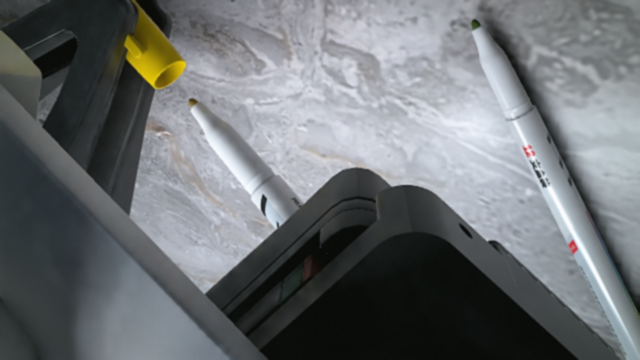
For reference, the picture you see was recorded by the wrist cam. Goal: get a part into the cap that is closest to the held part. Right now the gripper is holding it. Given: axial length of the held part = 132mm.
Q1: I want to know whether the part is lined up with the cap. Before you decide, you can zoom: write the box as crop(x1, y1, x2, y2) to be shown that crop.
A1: crop(110, 40, 280, 210)
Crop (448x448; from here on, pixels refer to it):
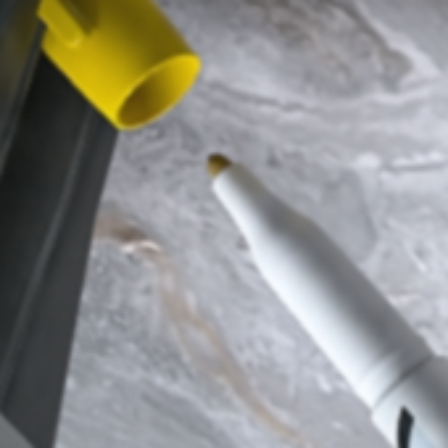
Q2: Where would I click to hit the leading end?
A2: (210, 155)
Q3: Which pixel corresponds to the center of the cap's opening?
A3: (158, 92)
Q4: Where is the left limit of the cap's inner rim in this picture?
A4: (122, 122)
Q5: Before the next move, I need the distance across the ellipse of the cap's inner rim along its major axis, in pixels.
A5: 94 px
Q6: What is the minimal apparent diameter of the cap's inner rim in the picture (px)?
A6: 37 px
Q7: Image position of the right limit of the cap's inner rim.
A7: (194, 61)
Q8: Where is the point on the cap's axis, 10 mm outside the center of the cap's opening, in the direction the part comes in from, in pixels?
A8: (220, 163)
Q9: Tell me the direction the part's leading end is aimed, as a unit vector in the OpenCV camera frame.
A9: [-0.65, -0.74, 0.17]
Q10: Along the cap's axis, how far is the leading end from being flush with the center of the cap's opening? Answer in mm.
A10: 6 mm
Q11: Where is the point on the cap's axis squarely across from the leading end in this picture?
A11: (198, 137)
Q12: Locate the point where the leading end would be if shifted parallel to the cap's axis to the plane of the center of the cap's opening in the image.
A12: (171, 111)
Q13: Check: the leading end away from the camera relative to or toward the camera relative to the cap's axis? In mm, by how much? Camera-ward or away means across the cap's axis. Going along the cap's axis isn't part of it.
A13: away, 6 mm
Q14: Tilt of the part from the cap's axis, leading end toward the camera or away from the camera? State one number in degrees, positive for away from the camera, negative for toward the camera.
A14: 1
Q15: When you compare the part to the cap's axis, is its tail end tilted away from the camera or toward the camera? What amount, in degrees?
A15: toward, 1 degree
